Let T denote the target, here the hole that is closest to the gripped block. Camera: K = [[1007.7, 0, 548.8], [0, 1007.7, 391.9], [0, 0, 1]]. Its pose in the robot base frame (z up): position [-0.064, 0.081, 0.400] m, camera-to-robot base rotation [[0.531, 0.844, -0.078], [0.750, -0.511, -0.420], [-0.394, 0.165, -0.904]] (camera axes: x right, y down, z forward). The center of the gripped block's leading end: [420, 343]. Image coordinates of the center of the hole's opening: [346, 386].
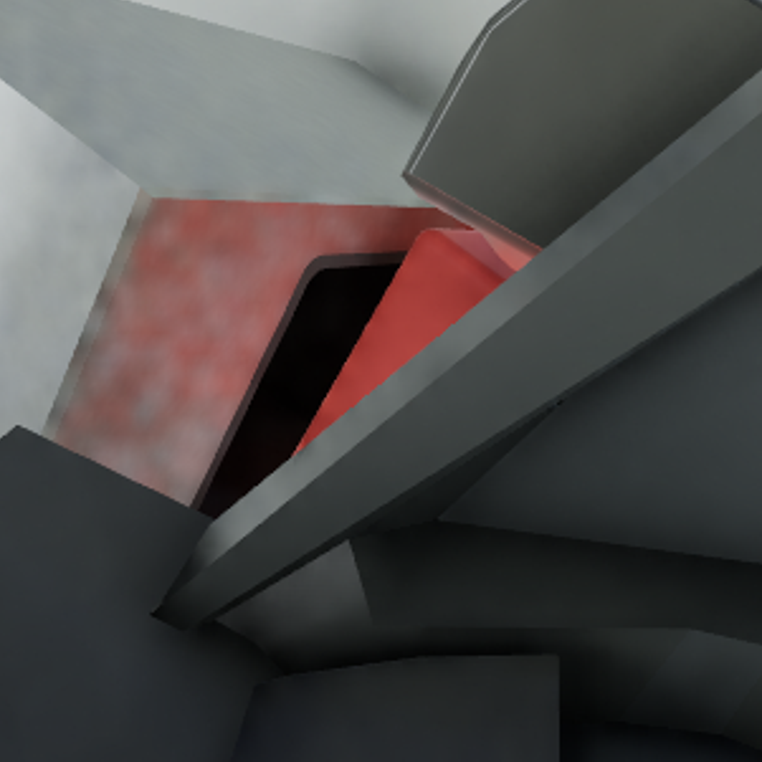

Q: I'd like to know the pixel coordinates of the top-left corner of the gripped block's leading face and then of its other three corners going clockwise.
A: [419, 221], [544, 228], [421, 428], [272, 481]
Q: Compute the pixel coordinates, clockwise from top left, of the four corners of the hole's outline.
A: [315, 268], [483, 258], [368, 466], [183, 539]
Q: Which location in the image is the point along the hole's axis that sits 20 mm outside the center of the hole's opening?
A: [468, 481]
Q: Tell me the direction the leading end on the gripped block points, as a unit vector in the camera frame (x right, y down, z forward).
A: [-0.78, -0.59, 0.21]
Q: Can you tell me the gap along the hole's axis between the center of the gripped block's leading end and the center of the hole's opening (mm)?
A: 3 mm
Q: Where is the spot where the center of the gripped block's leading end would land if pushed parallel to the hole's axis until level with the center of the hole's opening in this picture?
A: [404, 331]
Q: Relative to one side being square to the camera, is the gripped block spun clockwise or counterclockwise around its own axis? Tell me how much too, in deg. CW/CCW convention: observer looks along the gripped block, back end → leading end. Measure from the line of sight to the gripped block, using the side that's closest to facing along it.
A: counterclockwise, 20.6°
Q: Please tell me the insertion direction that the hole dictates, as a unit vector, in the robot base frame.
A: [-0.92, -0.39, 0.00]
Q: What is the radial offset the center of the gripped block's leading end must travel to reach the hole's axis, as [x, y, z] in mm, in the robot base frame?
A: [2.9, -6.8, 7.8]
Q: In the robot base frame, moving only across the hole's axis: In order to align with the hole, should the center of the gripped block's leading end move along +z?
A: yes
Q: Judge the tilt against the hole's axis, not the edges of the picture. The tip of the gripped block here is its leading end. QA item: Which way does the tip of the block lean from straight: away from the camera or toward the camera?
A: The tip leans 1.6° toward the camera.
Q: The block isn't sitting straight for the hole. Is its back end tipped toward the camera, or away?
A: Away
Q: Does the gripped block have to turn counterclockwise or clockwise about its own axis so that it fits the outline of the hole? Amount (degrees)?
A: counterclockwise, 2.3°
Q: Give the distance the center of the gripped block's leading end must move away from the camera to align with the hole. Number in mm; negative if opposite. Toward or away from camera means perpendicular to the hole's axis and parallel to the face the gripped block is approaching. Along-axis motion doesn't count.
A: -4
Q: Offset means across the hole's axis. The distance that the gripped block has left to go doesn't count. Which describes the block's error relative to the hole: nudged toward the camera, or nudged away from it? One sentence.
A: It's nudged away from the camera.
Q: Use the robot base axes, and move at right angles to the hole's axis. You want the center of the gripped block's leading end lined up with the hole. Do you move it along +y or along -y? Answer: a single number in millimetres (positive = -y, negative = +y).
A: 7
